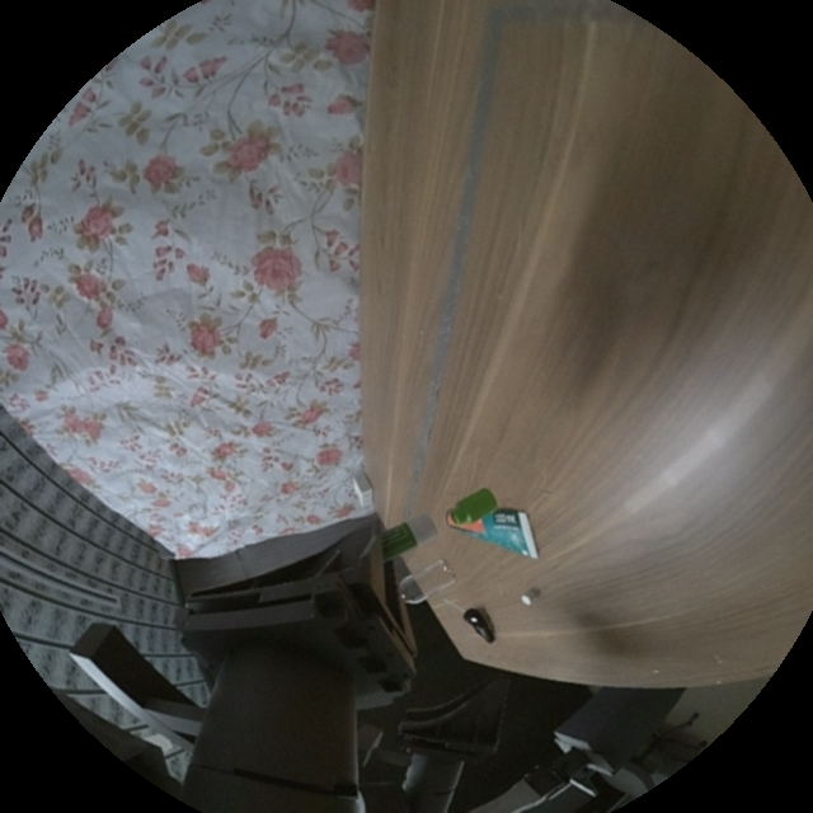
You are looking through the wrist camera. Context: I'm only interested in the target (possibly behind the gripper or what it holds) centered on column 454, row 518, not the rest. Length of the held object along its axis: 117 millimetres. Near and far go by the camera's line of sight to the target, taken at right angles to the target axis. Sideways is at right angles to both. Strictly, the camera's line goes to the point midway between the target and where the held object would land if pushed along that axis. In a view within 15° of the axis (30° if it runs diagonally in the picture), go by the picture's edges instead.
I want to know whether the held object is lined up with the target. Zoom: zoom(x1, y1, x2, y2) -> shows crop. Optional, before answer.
zoom(350, 460, 480, 590)
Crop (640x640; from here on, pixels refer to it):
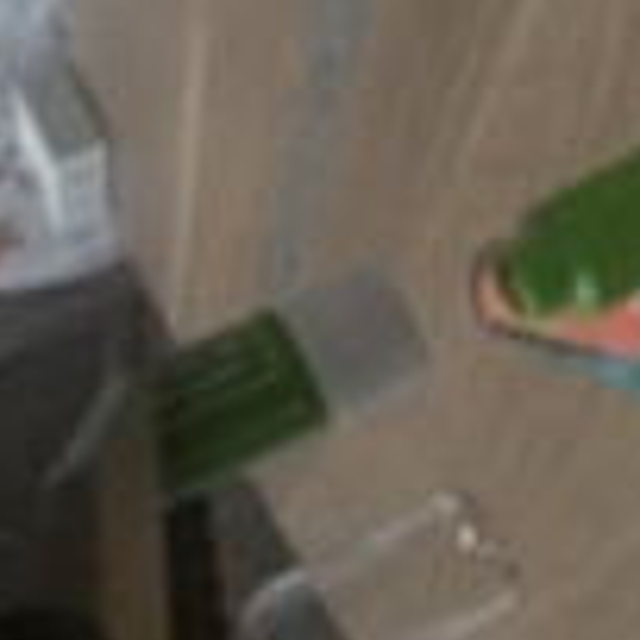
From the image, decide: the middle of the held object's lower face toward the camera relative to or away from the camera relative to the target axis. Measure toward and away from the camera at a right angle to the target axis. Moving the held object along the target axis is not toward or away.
away
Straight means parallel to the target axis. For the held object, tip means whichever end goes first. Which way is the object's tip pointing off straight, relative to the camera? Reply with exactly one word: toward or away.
toward
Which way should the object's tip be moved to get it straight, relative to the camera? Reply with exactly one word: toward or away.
away
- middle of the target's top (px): [511, 291]
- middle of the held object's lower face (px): [399, 317]
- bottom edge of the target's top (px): [532, 329]
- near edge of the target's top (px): [526, 284]
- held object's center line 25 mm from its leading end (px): [219, 405]
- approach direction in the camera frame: [0.88, -0.32, 0.37]
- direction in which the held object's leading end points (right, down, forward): [0.89, -0.36, 0.27]
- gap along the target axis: 12.4 mm
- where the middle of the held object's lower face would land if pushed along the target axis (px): [482, 274]
